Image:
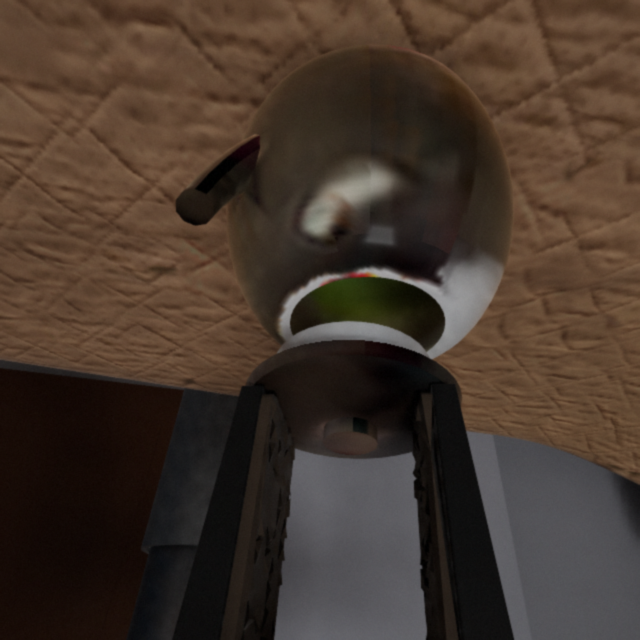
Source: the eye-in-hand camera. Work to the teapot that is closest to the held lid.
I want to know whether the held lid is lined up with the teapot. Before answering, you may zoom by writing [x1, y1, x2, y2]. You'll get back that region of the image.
[200, 200, 530, 530]
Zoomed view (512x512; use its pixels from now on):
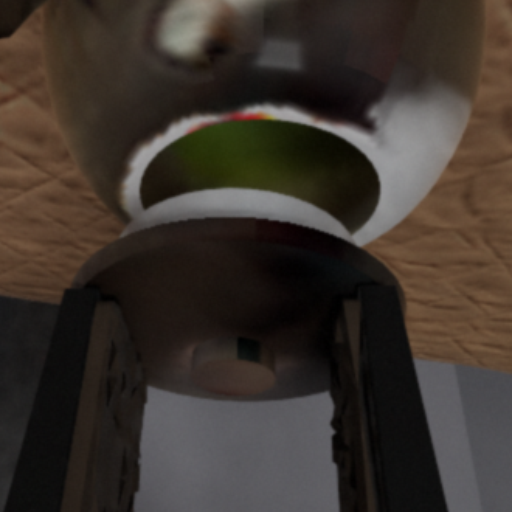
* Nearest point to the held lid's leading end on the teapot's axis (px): x=258, y=283
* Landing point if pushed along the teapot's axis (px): x=236, y=181
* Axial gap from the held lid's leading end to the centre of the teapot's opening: 15.7 mm
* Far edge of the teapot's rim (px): x=256, y=261
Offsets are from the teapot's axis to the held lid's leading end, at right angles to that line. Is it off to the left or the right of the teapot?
left
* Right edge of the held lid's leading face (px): x=357, y=267
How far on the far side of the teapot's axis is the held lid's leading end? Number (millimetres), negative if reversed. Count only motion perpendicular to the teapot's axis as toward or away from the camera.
-5.1
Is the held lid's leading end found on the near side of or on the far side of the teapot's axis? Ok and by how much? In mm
Near side, 5.1 mm
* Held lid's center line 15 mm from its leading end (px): x=233, y=360
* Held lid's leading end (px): x=235, y=265
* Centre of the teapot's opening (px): x=258, y=199
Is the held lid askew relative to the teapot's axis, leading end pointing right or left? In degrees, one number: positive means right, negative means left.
+0.3
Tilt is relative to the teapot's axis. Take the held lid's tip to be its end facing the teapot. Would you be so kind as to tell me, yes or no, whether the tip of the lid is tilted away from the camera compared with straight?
Yes
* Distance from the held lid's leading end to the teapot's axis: 6.2 mm
